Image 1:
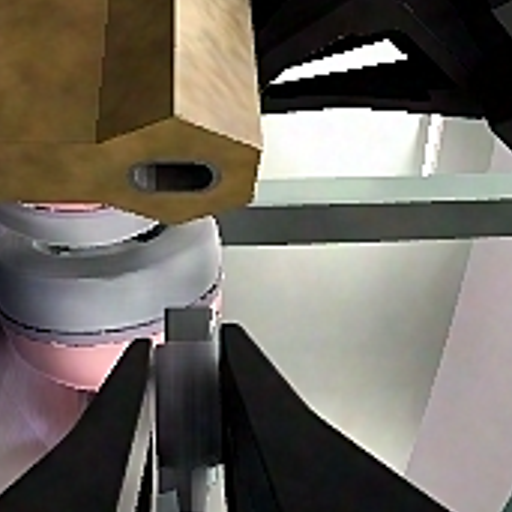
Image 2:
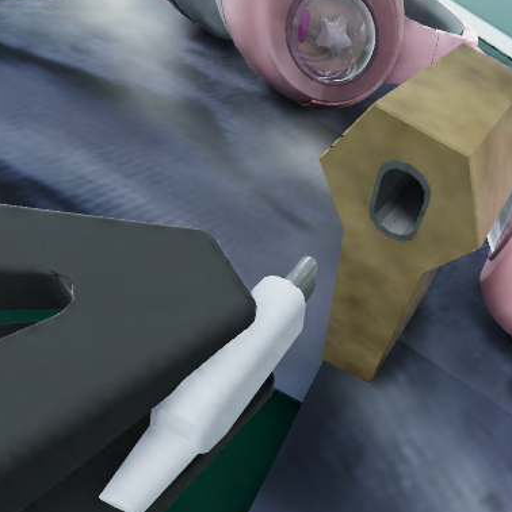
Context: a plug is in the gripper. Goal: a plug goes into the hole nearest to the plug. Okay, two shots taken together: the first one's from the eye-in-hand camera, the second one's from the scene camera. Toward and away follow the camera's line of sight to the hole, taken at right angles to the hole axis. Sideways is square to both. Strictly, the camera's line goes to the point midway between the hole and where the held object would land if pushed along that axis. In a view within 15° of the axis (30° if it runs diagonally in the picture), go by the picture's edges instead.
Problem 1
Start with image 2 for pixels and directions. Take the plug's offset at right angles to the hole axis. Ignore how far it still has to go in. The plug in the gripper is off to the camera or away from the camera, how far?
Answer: To the camera, 1.7 mm.
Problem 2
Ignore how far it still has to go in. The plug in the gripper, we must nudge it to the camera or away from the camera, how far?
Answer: Away from the camera, 1.7 mm.
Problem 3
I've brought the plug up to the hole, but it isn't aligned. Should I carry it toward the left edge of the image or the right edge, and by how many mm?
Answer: The right edge, 2.7 mm
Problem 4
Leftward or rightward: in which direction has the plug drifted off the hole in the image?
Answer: Leftward
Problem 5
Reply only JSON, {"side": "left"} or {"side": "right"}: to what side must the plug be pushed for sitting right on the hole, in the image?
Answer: {"side": "right"}
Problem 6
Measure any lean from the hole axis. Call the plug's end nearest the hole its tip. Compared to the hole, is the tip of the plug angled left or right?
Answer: Left.
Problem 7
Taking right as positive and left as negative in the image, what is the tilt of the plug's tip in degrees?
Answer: -4°
